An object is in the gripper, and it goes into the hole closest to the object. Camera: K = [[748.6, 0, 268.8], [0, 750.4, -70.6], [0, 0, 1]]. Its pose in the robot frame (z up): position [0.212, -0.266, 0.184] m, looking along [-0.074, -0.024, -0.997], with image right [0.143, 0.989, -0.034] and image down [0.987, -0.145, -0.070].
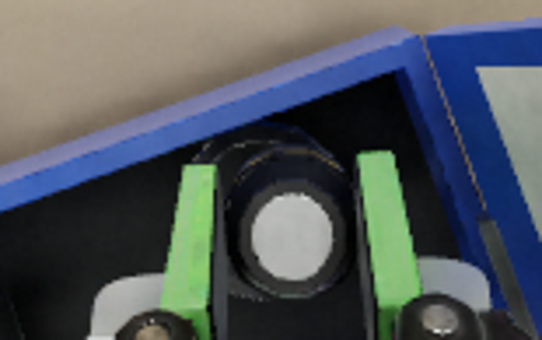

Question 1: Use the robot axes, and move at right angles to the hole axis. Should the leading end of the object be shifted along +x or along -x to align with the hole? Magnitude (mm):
+x, 1.1 mm
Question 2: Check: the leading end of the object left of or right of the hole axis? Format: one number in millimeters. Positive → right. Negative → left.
6.5
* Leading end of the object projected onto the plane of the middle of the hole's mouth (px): (292, 203)
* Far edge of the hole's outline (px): (257, 284)
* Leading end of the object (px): (292, 210)
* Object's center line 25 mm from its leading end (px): (292, 237)
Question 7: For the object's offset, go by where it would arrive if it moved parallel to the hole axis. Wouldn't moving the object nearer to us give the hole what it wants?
No
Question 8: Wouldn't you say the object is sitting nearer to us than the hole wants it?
Yes
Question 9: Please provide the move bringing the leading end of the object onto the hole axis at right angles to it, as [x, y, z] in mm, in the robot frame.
[1.1, -6.9, 0.0]
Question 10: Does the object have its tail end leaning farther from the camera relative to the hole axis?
No
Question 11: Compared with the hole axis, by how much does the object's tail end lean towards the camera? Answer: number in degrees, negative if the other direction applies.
6
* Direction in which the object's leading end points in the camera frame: [0.03, 0.17, 0.98]
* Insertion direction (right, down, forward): [0.03, 0.07, 1.00]
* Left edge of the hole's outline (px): (192, 205)
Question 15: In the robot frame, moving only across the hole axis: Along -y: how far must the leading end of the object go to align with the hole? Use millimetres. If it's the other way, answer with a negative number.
6.9
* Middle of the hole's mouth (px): (262, 212)
